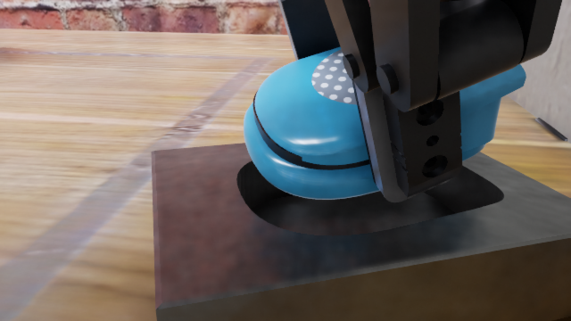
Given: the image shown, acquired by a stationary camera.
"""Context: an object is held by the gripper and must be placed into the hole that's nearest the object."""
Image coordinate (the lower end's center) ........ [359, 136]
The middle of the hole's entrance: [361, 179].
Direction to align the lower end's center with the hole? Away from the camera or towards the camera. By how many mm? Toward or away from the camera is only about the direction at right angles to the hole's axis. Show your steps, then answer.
Lower end at [359, 136], hole at [361, 179]
Gap along the axis ≈ 9.9 mm
Pushed straight in, it lands at [357, 164]
Its miss has a component of 15.4 px away from the camera
Scale that way ≈ 1.19 px/mm
Offset = 15.4 / 1.19 = 12.9 mm
Final answer: towards, 12.9 mm
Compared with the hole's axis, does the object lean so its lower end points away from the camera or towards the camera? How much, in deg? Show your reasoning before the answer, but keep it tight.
Lower end at [359, 136]
10 mm back along its center line: [361, 109]
If it were straight, that would be at [361, 106]
The difference has a component of 2.1 px towards the camera
At about 0.8 px/mm, that's 2.1 / 0.8 = 2.6 mm
Its rear end leans asin(2.6 / 10) = 15° that way, so its lower end points away from the camera
Final answer: away, 15°
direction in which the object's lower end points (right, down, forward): [0.03, 0.80, 0.60]
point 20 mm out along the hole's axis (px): [365, 117]
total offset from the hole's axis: 13.1 mm
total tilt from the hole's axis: 16°
